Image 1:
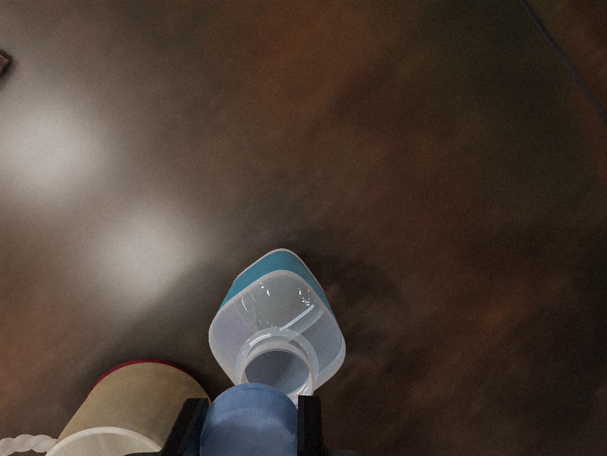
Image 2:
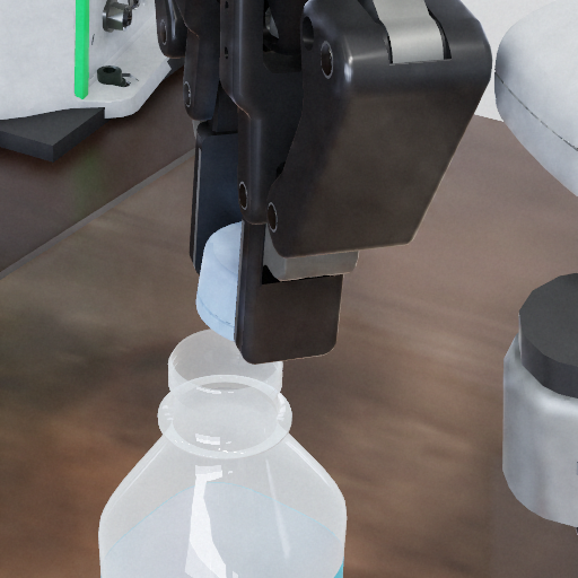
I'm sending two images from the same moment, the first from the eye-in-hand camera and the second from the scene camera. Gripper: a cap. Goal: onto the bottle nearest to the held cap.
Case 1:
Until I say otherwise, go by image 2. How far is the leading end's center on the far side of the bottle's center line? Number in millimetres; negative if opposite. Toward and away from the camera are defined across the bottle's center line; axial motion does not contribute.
-5
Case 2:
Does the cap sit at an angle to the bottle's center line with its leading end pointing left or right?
left
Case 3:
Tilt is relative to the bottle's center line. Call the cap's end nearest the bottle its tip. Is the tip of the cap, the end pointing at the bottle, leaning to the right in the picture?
No
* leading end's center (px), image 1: (253, 426)
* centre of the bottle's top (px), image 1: (276, 385)
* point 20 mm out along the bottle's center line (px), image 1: (276, 409)
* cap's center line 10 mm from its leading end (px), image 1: (250, 446)
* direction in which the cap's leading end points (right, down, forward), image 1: [-0.02, -0.19, 0.98]
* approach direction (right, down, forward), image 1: [-0.04, -0.07, 1.00]
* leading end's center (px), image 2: (263, 311)
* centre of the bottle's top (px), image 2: (225, 360)
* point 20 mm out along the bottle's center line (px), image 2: (226, 288)
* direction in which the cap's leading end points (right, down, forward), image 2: [-0.14, 0.83, 0.53]
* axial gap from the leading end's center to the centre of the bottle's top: 17 mm
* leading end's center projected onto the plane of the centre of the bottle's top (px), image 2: (261, 373)
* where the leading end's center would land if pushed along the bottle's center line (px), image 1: (256, 403)
